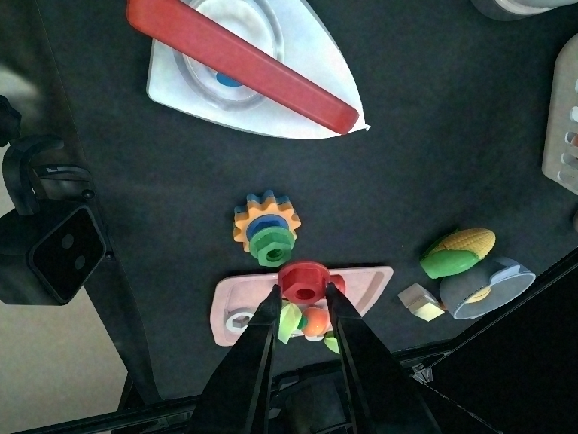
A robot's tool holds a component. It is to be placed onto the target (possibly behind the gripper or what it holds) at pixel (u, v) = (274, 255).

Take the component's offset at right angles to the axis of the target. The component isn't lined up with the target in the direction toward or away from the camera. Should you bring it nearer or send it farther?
Nearer

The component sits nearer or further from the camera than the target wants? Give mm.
Further, 5.4 mm.

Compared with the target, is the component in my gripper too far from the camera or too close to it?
It's too far from the camera.

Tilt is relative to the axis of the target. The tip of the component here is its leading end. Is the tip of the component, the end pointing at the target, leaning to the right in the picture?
Yes

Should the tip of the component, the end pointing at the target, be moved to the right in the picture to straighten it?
No

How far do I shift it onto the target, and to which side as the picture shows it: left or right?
14.7 mm to the left

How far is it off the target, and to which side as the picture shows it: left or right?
14.7 mm to the right
